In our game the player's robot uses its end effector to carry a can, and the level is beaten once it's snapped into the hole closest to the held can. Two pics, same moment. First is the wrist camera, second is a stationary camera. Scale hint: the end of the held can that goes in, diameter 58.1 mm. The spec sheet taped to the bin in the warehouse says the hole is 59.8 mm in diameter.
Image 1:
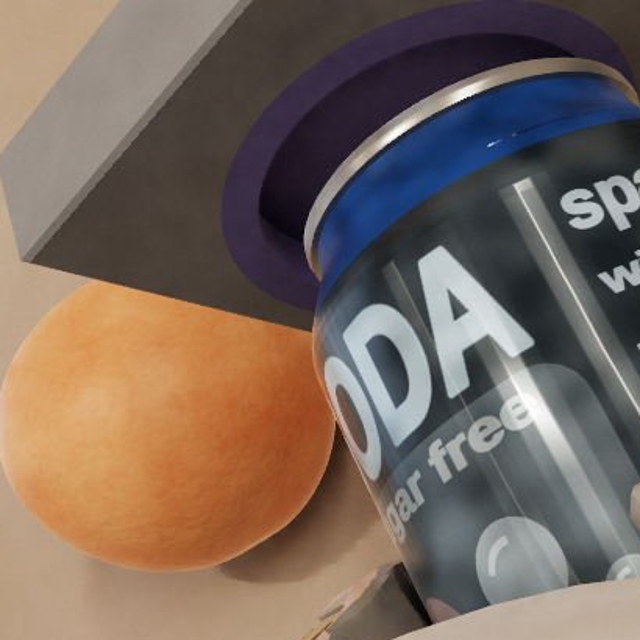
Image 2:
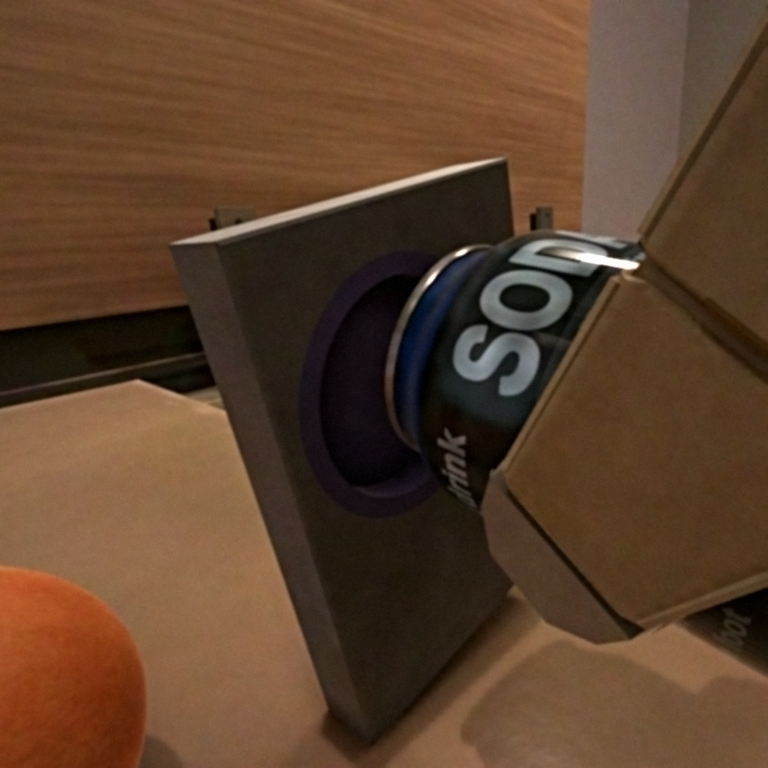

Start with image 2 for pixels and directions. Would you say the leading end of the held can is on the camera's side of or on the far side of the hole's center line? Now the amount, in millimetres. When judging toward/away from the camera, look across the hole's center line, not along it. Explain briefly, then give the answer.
Image 2: leading end at [459, 352], hole at [408, 387]
Image 1: leading end at [473, 182], hole at [439, 179]
Let g be the gap along the axis, d the offset away from image 2's camera, and s the offset downward in image 2
s ≈ -11.3 mm
In image 2 it looks 11.0 mm out along the axis: 0.75 g + 0.67 d + 0.03 s = 11.0
In image 1 it looks 4.4 mm across the axis (right is positive): 1.0 d - 0.03 s = 4.4
Solving: g = 11.5 mm, d = 4.1 mm
=> 4.1 mm to the far side
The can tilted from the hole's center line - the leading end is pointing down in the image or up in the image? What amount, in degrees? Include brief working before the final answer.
Leading end at [459, 352]
20 mm back along its center line: [526, 376]
If it were straight, that would be at [528, 362]
The difference has a component of 13.7 px down in the image
At about 4.33 px/mm, that's 13.7 / 4.33 = 3.2 mm
Its back end leans asin(3.2 / 20) = 9° that way, so its leading end points up in the image
=> 9° up
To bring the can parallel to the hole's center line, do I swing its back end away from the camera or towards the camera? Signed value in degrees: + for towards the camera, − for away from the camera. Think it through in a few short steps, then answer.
If it were straight, the can would be seen about 53° from end-on
It's seen about 55° from end-on
Its back end leans 55 - 53 = 2° away from the camera, so its leading end points towards the camera
=> 2
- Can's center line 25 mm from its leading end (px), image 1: [547, 321]
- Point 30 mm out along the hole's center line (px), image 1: [509, 323]
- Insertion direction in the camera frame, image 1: [-0.39, -0.81, 0.45]
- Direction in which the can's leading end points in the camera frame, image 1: [-0.44, -0.85, 0.30]
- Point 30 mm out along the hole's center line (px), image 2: [504, 408]
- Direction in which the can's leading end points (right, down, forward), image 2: [-0.69, -0.31, 0.66]
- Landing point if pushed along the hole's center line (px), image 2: [425, 348]
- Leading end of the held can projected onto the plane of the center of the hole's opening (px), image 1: [445, 127]
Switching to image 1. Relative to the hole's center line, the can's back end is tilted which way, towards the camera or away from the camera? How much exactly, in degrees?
9° away
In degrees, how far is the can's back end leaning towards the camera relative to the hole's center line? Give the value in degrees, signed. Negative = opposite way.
-9
